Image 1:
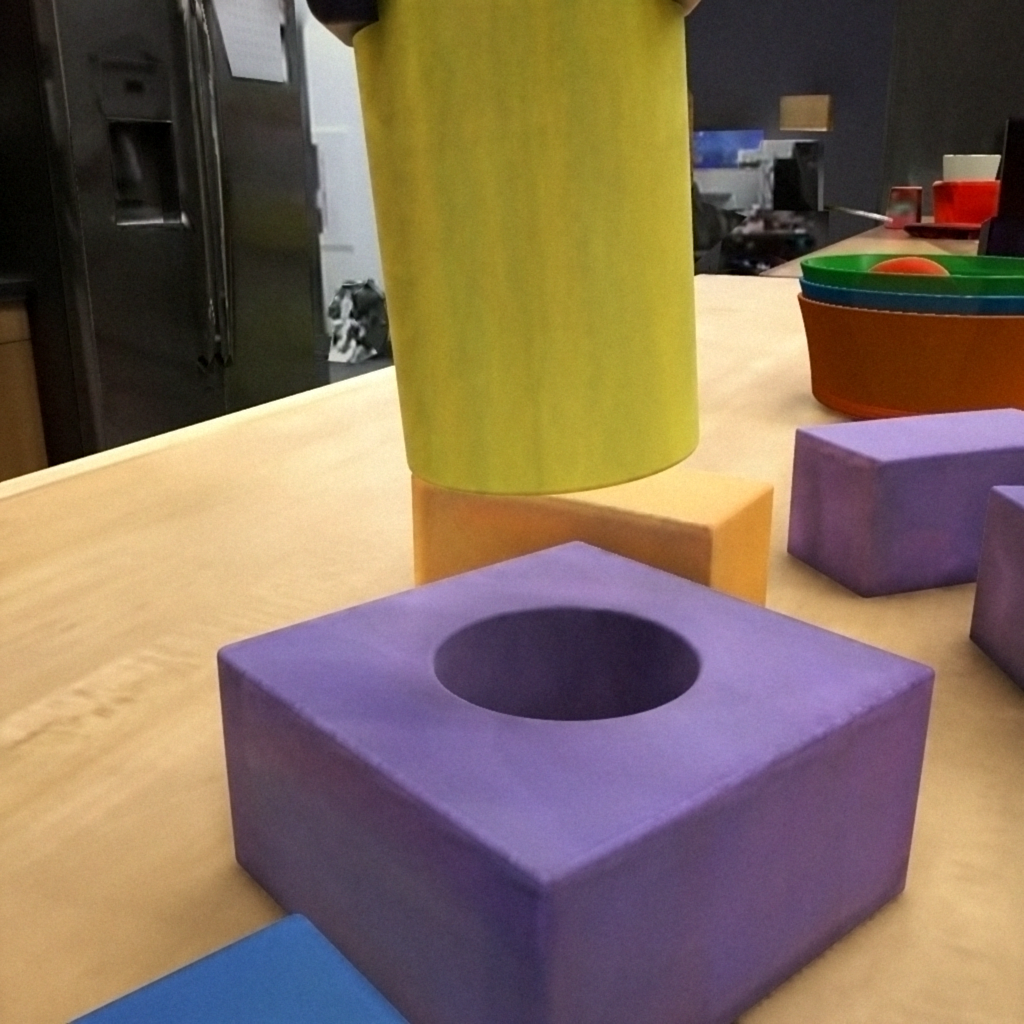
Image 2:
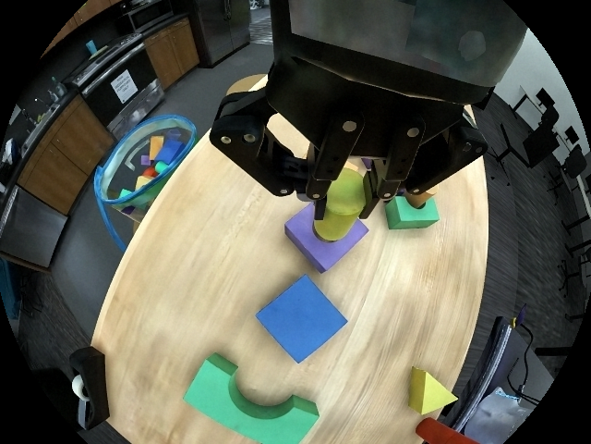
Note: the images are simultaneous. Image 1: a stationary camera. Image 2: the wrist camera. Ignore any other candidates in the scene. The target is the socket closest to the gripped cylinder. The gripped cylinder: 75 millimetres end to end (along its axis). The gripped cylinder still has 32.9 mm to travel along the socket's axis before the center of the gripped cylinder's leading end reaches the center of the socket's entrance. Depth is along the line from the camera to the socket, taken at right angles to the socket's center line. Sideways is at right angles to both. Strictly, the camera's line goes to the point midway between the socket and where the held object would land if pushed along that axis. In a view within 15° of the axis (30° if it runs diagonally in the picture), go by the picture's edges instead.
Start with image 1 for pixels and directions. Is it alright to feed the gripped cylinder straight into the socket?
No. Swing the gripped cylinder's tail end 5 degrees to the right, pivoting on its leading end. Move the gripped cylinder 2.2 mm to the right and 6.8 mm away from the viewer. Then guide it straight in.
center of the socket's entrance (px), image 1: (565, 656)
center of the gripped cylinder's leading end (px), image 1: (552, 450)
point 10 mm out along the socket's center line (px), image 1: (566, 593)
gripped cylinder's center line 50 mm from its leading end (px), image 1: (518, 38)
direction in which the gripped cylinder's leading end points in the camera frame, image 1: [0.09, 0.94, 0.33]
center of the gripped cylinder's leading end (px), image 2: (332, 223)
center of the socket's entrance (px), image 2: (328, 227)
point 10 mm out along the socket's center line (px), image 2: (329, 224)
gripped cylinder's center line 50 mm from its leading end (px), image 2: (339, 203)
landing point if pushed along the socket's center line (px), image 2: (326, 232)
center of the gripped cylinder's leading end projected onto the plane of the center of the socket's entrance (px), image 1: (550, 677)
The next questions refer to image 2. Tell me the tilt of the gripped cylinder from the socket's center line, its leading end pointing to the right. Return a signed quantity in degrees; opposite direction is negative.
4
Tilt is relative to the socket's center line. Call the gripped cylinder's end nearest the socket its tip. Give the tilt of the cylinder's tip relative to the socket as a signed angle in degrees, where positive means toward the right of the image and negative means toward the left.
+4°
